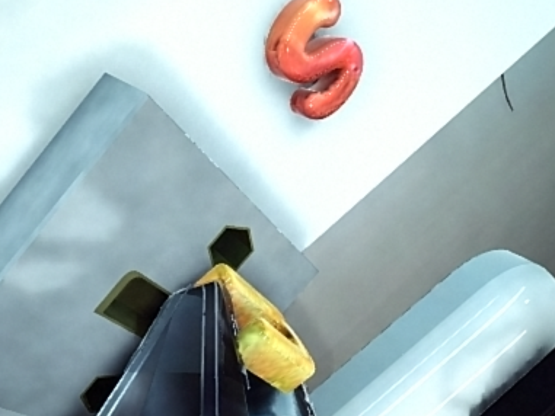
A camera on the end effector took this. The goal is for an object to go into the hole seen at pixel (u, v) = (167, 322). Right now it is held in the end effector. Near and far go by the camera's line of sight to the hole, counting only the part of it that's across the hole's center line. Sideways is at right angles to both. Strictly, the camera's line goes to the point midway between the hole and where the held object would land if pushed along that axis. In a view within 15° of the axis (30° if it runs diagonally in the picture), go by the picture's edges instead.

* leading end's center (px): [237, 295]
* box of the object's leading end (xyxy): [190, 255, 276, 327]
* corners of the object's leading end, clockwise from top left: [190, 281], [218, 255], [276, 307], [252, 327]
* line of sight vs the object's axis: 49°
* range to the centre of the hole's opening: 9.8 cm
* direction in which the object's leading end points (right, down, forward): [-0.41, -0.64, 0.65]
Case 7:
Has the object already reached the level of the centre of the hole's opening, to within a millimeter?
no
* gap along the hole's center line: 0.0067 m
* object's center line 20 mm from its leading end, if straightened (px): [293, 352]
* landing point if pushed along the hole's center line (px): [222, 280]
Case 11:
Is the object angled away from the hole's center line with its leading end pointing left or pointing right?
right
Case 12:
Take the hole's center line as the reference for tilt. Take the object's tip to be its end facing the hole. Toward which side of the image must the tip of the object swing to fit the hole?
Left
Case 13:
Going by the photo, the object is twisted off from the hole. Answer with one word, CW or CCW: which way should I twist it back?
CCW
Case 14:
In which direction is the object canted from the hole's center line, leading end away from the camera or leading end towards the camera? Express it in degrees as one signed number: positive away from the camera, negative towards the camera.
-7
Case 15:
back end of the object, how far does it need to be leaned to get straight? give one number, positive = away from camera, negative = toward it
-7°
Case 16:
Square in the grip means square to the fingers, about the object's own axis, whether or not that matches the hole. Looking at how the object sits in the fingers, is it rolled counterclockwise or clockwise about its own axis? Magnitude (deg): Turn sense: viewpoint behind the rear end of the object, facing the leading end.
0°
